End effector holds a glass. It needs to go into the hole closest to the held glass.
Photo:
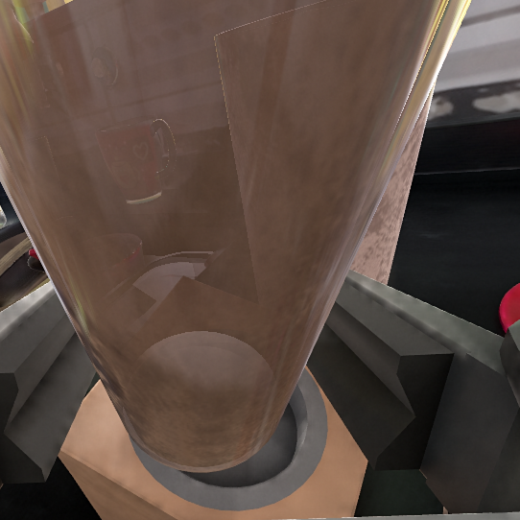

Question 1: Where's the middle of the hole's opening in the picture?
[225, 405]

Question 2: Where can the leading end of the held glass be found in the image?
[200, 399]

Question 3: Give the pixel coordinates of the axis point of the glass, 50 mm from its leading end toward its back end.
[197, 276]

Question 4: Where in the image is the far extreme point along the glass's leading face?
[211, 341]

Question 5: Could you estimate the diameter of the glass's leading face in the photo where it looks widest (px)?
156 px

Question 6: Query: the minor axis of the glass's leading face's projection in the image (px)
132 px

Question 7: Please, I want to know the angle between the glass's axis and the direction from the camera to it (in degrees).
33°

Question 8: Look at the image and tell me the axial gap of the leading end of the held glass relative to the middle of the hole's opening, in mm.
4.9 mm

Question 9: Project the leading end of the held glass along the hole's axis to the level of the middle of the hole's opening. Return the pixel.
[199, 406]

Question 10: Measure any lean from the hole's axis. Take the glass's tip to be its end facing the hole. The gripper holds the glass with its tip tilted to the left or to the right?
The tip is tilted to the right.

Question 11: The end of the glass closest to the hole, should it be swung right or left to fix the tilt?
It should be swung left.

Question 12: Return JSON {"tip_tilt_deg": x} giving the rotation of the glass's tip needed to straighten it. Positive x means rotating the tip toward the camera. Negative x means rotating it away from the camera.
{"tip_tilt_deg": -3}

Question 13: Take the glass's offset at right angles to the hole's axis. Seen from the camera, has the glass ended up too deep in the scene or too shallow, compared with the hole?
Too shallow

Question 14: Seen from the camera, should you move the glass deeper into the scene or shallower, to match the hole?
Deeper

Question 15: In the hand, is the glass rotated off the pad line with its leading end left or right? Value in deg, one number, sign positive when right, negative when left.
0
